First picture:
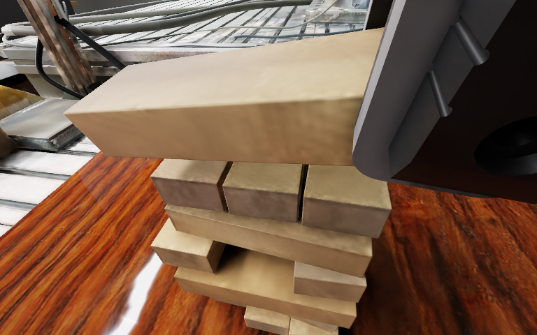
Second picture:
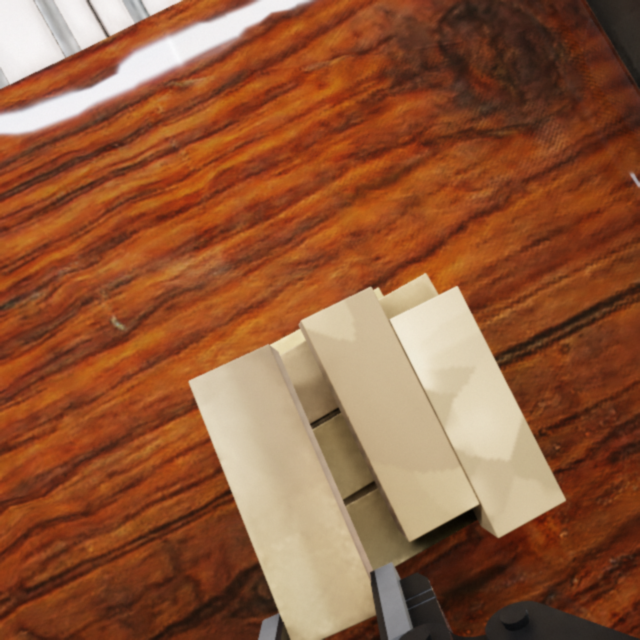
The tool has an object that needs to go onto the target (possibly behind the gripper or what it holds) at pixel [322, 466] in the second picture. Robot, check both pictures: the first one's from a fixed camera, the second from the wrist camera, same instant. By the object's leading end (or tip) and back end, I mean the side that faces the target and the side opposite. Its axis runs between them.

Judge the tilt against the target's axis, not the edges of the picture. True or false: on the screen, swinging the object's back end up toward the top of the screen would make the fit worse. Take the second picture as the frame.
True

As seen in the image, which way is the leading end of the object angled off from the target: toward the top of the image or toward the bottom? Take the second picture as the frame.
bottom

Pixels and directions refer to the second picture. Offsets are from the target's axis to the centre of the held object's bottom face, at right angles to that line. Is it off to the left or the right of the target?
left

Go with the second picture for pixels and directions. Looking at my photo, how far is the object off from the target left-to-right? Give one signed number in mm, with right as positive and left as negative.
-11.3 mm

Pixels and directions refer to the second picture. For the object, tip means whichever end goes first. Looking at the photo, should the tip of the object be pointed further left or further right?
It should be pointed further left.

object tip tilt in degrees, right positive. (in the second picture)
11

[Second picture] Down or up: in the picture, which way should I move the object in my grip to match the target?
up
